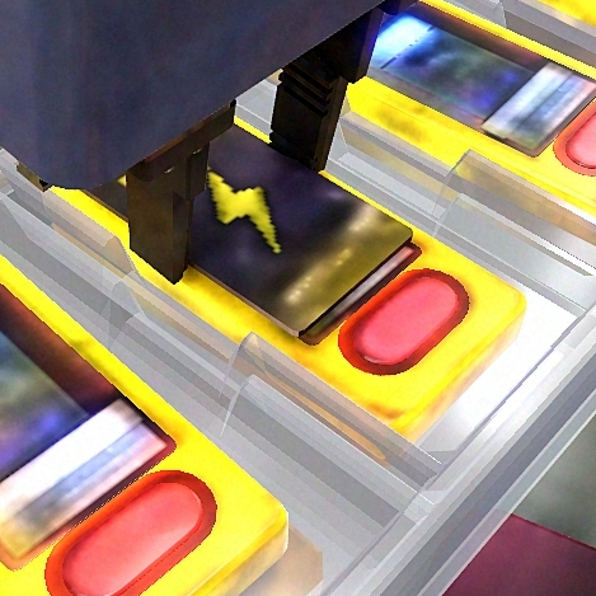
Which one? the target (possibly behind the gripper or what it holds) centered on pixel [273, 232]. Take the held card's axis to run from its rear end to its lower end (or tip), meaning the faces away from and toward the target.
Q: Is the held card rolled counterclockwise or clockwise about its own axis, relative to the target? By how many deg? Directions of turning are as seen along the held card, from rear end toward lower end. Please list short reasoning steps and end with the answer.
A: Across its lower end, its midline runs from (119, 133) to (359, 285)
Matched to the target, that would run from (122, 131) to (357, 287)
So it's rolled about 1° counterclockwise
Answer: counterclockwise, 1°
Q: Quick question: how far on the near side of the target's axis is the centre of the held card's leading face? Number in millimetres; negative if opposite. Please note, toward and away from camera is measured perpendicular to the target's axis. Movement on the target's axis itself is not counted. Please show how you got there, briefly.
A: Lower end at (232, 205), target at (273, 232)
Gap along the axis ≈ 1.5 mm
Pushed straight on, it lands at (232, 209)
Its miss has a component of 23.7 px to the far side
Scale that way ≈ 2.61 px/mm
Offset = 23.7 / 2.61 = 9.1 mm
Answer: -9.1
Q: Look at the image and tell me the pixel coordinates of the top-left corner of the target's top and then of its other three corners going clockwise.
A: (30, 173), (182, 80), (536, 296), (395, 434)
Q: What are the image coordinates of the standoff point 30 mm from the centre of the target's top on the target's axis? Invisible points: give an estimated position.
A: (274, 145)
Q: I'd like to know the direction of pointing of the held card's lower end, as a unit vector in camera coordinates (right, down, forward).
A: [-0.05, 0.65, 0.75]
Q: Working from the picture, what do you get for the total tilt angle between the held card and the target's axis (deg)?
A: 1°
